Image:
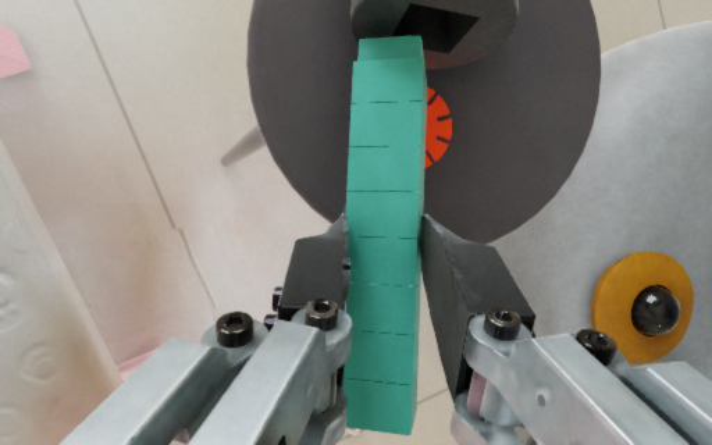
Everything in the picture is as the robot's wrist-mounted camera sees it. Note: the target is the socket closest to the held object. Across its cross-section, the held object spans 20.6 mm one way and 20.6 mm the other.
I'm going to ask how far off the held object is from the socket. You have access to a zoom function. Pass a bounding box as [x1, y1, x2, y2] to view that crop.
[100, 0, 500, 400]
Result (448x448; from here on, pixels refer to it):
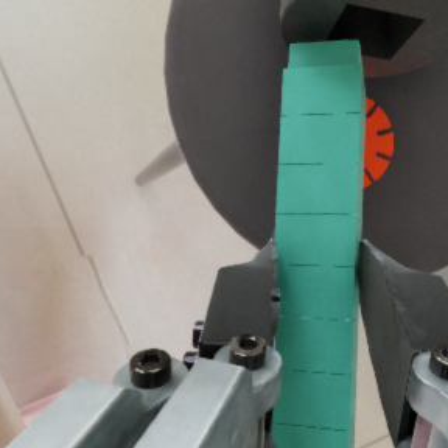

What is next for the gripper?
Twist the held object 25 degrees clockwise, as seen from its back end. Shift the held object 11.4 mm right and 3.5 mm closer to the camera. Then guide it straight in.

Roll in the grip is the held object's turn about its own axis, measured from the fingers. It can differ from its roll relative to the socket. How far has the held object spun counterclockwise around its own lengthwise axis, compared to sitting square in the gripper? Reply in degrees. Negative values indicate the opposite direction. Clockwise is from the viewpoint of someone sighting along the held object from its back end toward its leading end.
14

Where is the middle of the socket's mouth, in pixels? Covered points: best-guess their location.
[370, 34]

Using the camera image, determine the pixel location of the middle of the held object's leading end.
[328, 57]

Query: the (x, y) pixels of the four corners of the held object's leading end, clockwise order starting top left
[288, 42], [359, 38], [363, 71], [301, 74]

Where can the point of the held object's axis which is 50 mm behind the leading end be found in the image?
[320, 233]

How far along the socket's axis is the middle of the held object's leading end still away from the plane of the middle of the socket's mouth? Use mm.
4.9 mm

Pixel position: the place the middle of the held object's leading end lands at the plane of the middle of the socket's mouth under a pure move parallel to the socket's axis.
[328, 41]
